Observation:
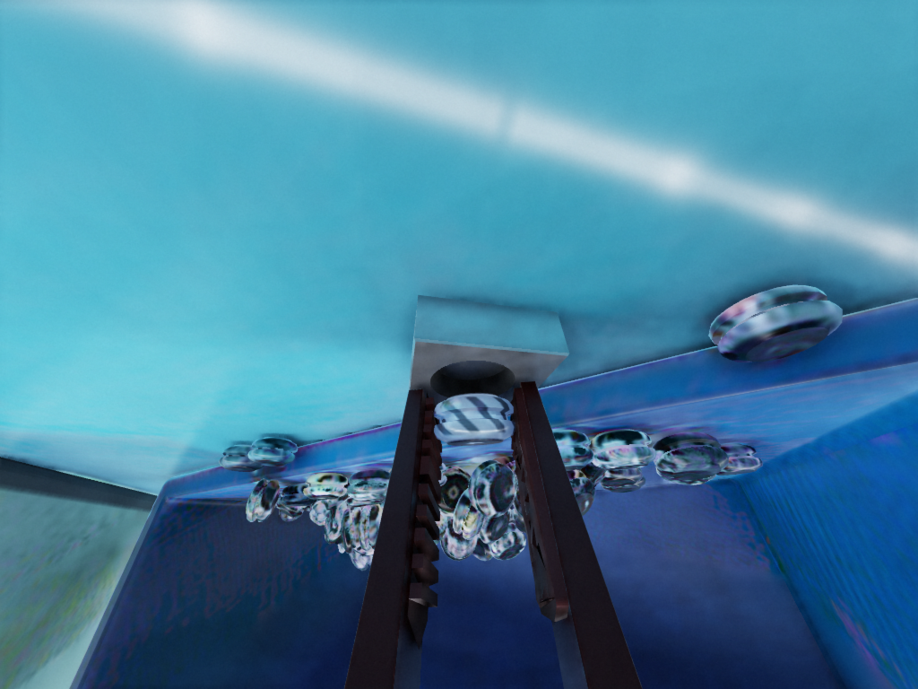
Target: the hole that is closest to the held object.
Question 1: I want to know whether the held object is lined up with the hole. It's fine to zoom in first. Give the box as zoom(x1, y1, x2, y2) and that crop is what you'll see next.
zoom(410, 340, 560, 490)
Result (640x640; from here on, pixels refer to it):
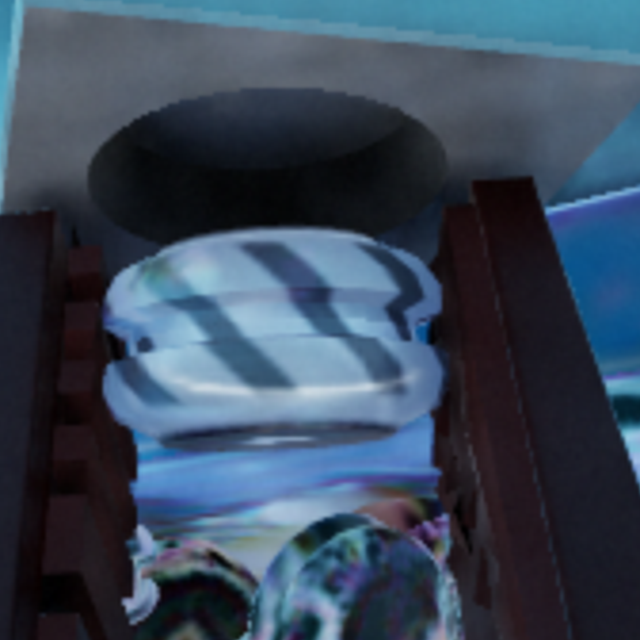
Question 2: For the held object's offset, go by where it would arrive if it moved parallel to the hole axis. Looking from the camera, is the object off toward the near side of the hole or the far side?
Far side
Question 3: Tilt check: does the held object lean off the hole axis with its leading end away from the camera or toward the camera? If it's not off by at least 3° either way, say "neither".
toward
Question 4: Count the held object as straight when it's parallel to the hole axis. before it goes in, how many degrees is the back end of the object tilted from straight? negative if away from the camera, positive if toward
-11°
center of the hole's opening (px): [267, 183]
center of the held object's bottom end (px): [267, 253]
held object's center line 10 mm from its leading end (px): [276, 408]
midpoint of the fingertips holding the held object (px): [271, 303]
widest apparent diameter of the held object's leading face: 294 px
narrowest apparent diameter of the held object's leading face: 67 px
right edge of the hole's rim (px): [447, 174]
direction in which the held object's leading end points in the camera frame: [-0.04, -0.91, 0.41]
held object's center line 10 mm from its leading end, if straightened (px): [274, 401]
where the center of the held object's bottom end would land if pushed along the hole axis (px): [265, 222]
